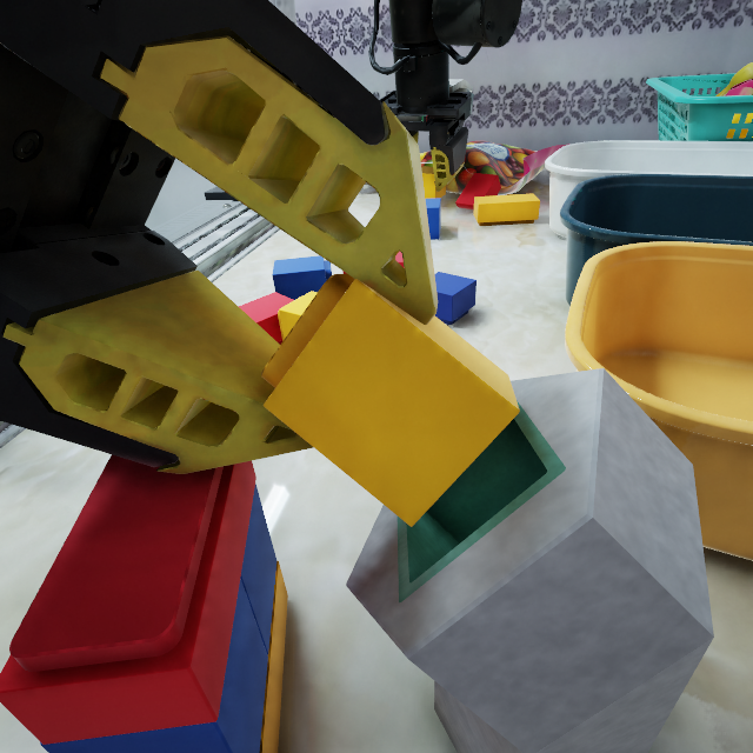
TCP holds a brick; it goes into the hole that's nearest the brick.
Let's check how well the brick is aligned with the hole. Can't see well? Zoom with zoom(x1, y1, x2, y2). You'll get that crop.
zoom(290, 230, 750, 690)
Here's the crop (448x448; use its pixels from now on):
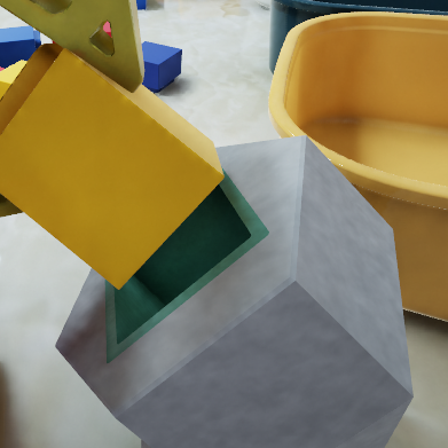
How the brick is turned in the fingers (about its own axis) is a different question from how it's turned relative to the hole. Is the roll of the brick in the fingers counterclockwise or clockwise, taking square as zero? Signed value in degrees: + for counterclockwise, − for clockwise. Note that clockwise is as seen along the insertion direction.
5
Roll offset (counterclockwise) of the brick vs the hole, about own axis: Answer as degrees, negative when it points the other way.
-3
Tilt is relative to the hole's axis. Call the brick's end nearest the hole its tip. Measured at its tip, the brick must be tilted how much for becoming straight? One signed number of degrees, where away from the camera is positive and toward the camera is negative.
+12°
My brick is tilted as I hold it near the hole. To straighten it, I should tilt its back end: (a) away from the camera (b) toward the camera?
b
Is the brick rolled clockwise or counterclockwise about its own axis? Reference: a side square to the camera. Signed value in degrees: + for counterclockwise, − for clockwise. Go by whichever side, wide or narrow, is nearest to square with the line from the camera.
-16
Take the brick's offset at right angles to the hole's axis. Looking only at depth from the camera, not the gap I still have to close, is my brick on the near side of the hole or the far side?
It's on the near side.
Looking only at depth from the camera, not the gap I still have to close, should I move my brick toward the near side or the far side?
Toward the far side.
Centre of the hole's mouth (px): [168, 247]
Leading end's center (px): [170, 209]
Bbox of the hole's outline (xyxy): [112, 170, 252, 345]
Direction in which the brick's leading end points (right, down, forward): [0.78, 0.63, -0.02]
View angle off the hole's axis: 64 degrees
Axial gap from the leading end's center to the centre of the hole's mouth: 0.73 cm
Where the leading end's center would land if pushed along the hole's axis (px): [192, 229]
